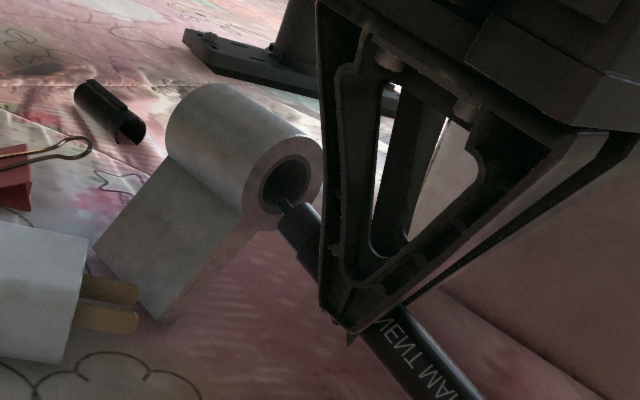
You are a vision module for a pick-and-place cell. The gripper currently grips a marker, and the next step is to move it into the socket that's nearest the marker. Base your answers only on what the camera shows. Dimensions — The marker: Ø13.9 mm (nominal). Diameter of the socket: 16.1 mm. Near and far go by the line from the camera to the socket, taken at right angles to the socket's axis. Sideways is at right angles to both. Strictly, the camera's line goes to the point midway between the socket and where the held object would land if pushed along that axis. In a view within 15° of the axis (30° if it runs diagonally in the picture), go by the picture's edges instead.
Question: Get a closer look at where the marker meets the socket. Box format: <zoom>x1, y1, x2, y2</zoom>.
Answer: <zoom>210, 150, 340, 280</zoom>
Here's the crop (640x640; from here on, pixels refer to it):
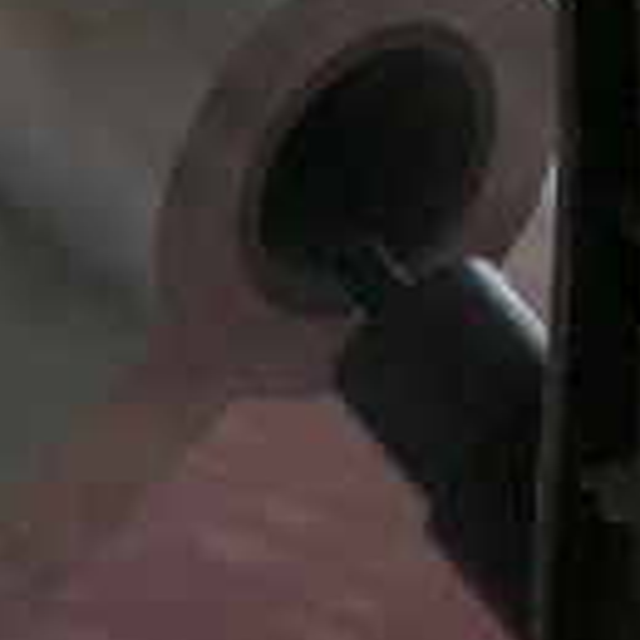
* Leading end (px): [338, 242]
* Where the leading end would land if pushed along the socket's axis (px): [315, 225]

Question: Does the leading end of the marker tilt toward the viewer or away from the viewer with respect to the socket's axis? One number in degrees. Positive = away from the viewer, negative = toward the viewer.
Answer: -12

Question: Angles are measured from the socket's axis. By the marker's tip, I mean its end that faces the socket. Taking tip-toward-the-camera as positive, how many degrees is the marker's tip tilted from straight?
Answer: 12 degrees
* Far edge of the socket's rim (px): [440, 225]
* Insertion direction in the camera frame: [-0.65, -0.46, 0.61]
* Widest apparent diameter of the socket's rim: 276 px
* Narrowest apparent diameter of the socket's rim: 179 px
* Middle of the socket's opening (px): [371, 172]

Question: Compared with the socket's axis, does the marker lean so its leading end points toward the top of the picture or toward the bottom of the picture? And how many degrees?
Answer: Up, 12 degrees
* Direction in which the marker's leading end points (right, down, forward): [-0.60, -0.68, 0.43]

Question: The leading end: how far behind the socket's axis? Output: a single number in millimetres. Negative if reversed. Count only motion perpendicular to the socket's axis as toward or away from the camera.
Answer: -1.2
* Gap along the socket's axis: 2.2 mm
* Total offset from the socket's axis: 4.5 mm
